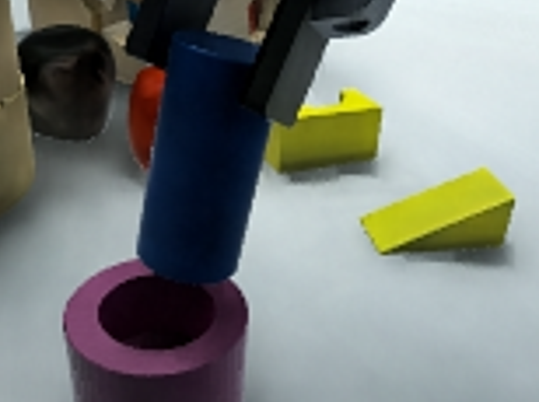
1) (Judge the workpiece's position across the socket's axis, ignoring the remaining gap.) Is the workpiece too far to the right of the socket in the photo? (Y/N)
Y
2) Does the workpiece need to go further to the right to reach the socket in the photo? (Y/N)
N
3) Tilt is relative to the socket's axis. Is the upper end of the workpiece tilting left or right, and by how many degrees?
Right, 11 degrees
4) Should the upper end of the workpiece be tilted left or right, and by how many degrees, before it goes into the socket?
Left, 11 degrees
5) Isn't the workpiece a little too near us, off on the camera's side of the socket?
No
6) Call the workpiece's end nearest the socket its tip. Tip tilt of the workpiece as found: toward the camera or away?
As found, the tip is tilted 7° toward the camera.
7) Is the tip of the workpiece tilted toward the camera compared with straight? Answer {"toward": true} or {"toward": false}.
{"toward": true}
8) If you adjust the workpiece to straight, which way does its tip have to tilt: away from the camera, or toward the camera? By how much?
Away from the camera, 7 degrees
